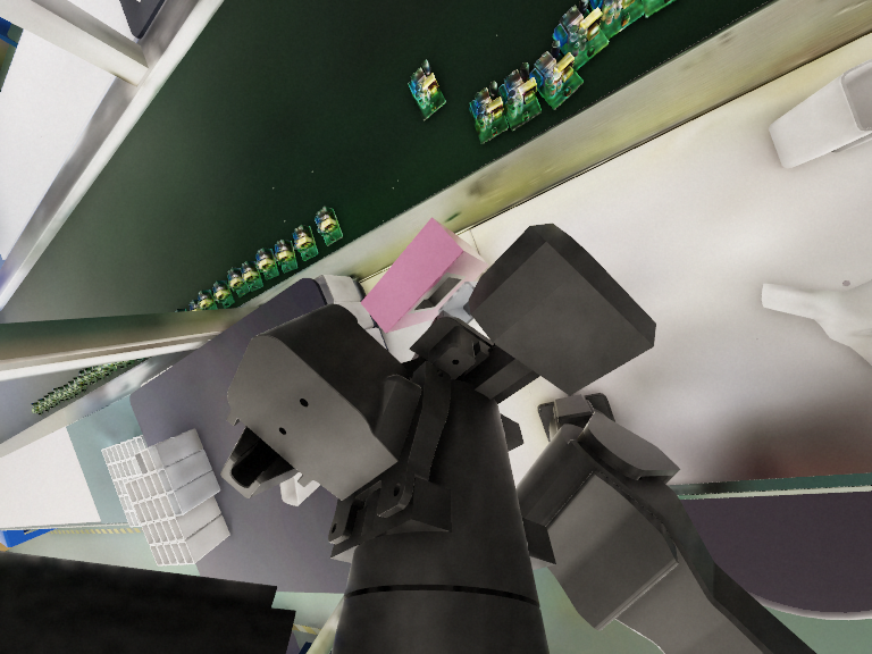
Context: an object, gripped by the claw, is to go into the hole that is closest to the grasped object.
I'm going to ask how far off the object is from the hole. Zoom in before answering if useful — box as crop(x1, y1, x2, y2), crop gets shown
crop(400, 220, 520, 340)
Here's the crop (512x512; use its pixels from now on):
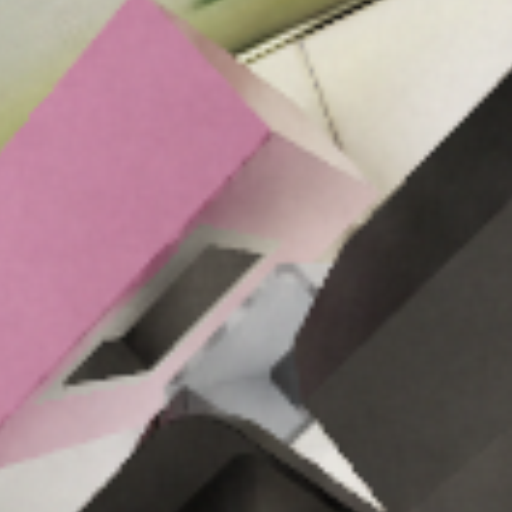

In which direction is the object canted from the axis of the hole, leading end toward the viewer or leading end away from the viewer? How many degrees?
away, 5°

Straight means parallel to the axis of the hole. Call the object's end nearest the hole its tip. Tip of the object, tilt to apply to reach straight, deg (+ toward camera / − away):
5°

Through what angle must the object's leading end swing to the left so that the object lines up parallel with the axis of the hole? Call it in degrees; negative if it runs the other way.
2

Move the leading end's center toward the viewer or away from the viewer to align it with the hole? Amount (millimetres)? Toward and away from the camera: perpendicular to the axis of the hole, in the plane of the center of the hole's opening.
Hard to tell from this view: probably between 13 mm toward and 5 mm away. I'd look again from closer, or from another side.

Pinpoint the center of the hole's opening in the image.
x=169, y=315

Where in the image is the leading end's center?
x=270, y=321

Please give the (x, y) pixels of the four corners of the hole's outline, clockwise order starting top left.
x=195, y=242, x=265, y=253, x=149, y=371, x=58, y=388

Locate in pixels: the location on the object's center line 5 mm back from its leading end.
x=287, y=340

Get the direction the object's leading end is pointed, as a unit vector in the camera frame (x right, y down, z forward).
[-0.61, -0.76, 0.21]

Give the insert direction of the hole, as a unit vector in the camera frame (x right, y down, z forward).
[-0.65, -0.75, 0.14]

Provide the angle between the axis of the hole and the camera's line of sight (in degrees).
77°

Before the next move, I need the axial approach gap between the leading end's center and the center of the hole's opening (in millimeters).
15 mm

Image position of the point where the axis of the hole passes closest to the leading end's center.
x=218, y=370

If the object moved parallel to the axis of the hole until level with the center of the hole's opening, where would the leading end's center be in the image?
x=221, y=266
